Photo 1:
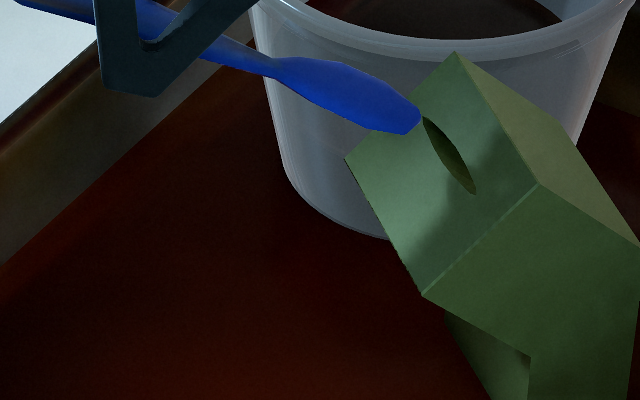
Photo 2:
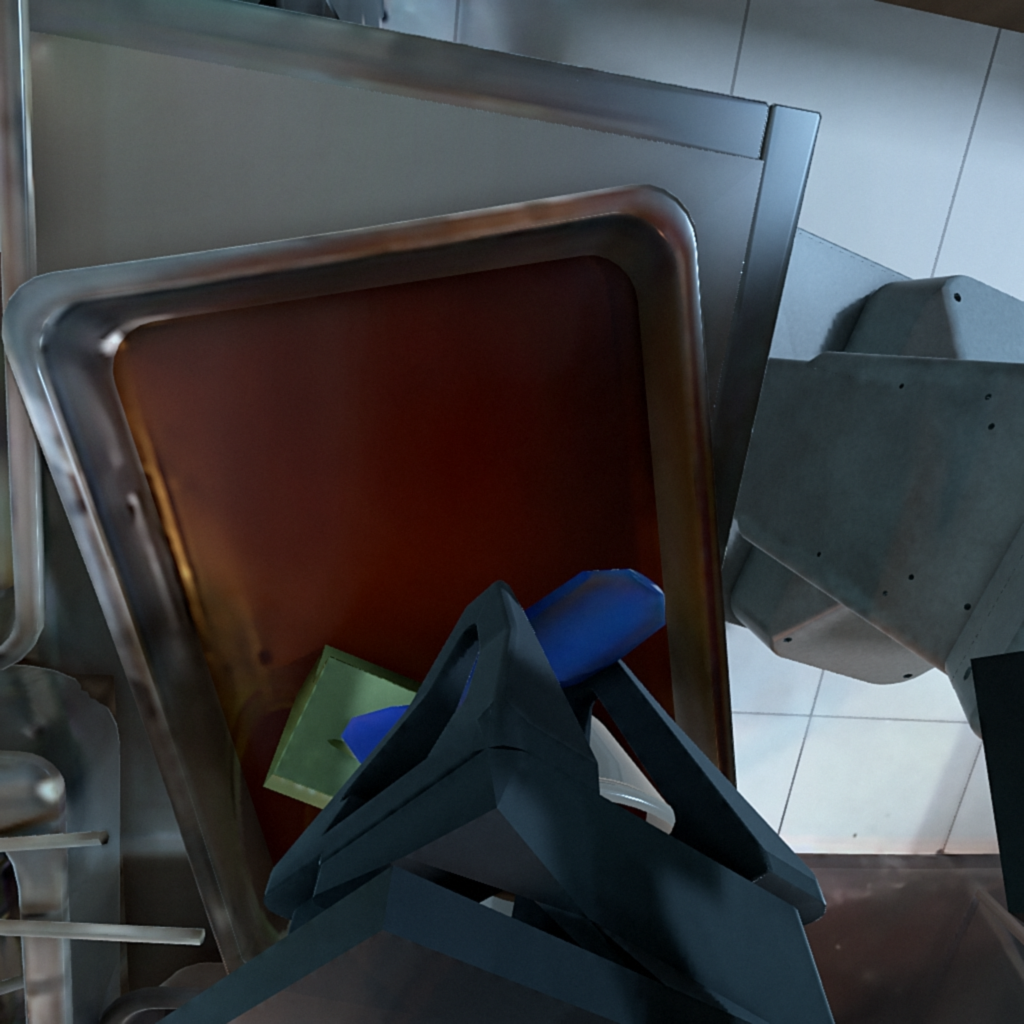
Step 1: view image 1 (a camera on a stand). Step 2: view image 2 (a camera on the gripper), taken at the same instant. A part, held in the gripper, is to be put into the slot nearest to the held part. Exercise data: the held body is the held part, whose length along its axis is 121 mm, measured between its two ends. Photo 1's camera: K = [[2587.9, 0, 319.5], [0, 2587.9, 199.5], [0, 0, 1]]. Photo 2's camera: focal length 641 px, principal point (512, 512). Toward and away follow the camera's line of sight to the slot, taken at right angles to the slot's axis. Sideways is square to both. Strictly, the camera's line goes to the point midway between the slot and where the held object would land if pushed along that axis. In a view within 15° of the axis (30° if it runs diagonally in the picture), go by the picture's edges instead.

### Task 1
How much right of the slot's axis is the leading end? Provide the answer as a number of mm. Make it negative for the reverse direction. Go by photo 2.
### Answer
-6.7
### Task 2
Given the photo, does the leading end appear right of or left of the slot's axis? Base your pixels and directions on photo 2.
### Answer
Left
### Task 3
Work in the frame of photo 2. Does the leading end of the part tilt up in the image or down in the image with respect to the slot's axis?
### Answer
Down
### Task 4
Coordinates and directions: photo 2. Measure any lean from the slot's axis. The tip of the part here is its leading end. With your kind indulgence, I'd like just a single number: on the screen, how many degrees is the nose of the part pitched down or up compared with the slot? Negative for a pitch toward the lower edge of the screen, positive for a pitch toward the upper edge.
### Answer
-12°
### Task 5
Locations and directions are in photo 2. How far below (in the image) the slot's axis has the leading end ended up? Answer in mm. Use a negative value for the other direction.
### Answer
4.6
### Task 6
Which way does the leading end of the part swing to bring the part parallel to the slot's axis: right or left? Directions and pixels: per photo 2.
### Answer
Right
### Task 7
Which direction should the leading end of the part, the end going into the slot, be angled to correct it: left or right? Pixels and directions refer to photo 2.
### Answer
right
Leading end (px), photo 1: (416, 115)
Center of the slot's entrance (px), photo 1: (449, 155)
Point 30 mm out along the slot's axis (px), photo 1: (381, 112)
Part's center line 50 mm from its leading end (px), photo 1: (249, 56)
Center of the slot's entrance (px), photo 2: (372, 756)
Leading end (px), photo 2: (366, 761)
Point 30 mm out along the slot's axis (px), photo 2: (391, 745)
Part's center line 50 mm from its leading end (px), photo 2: (457, 705)
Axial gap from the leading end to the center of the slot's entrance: 25.2 mm
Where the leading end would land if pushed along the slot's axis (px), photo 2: (352, 769)
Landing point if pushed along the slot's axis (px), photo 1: (472, 150)
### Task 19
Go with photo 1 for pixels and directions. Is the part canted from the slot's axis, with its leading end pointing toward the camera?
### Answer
Yes
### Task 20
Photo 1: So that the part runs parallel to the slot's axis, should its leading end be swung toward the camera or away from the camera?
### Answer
Away
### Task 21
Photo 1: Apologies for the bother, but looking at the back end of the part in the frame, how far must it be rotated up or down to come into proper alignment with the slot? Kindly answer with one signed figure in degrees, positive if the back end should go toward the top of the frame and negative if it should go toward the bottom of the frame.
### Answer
+12°
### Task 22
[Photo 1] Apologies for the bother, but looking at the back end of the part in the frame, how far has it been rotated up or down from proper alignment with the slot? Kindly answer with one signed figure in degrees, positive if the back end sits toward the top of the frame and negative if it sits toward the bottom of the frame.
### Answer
-12°
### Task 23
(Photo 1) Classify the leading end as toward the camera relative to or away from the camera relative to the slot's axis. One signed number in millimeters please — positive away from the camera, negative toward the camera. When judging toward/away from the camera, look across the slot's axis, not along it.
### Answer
-6.8
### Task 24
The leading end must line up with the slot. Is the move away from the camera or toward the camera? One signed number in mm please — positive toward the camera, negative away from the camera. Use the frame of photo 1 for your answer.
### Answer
-6.8
